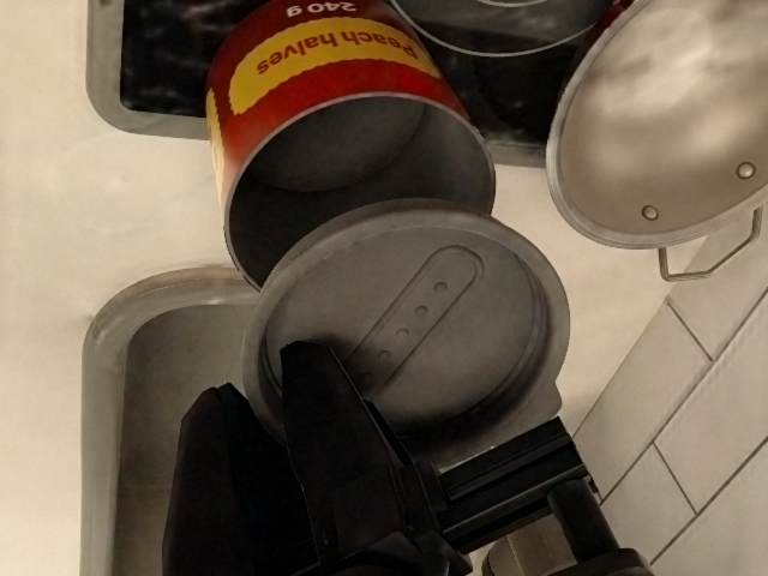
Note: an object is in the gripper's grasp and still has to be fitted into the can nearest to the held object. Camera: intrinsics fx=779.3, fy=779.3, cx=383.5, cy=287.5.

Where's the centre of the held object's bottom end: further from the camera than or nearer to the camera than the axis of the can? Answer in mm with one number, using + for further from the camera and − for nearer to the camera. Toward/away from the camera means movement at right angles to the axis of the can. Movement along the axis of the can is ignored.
3.3
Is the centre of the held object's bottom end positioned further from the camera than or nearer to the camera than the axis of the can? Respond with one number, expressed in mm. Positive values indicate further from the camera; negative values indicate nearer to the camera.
3.3
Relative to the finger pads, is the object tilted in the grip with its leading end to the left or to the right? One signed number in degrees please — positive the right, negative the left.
0
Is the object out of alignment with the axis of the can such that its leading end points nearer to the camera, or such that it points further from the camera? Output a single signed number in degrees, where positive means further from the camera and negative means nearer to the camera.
11
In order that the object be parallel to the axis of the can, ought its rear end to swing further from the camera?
Yes
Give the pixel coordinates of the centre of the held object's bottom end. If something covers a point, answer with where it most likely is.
(401, 329)
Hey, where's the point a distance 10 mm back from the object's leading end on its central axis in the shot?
(410, 359)
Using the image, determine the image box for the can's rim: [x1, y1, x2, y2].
[228, 96, 490, 312]
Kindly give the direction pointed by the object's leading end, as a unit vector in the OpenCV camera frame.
[-0.17, -0.55, 0.82]
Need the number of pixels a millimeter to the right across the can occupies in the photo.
4.3
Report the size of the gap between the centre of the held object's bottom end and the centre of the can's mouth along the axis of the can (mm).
33.8 mm
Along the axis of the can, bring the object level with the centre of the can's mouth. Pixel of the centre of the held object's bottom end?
(363, 227)
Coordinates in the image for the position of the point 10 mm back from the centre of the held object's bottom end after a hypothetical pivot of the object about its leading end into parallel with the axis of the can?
(414, 365)
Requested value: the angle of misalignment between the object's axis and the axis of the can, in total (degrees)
12°
